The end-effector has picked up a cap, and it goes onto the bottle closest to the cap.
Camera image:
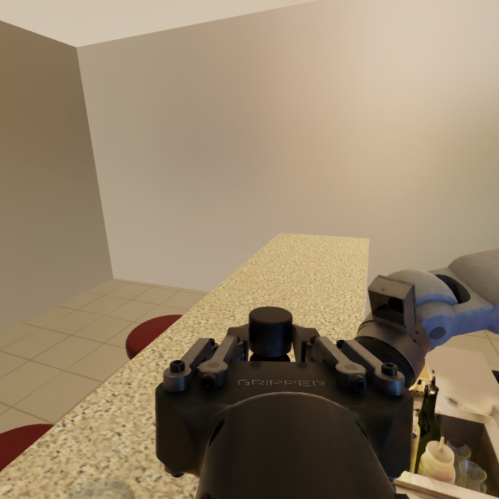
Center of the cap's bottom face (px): (269, 345)
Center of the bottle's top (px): (269, 359)
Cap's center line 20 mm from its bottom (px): (270, 319)
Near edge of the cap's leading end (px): (270, 357)
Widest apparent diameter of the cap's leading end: 43 px
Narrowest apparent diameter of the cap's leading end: 22 px
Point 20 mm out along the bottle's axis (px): (269, 333)
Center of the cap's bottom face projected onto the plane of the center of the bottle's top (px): (269, 349)

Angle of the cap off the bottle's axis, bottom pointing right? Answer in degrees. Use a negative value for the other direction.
-2

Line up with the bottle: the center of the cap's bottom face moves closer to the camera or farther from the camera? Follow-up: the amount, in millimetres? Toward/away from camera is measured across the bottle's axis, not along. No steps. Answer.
Closer, 12.1 mm

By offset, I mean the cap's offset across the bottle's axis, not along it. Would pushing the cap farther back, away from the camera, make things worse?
Yes

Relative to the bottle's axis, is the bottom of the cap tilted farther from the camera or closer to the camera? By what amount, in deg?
Closer, 5 degrees

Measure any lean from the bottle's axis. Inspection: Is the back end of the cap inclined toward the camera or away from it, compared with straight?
The back end is inclined 5° away from the camera.
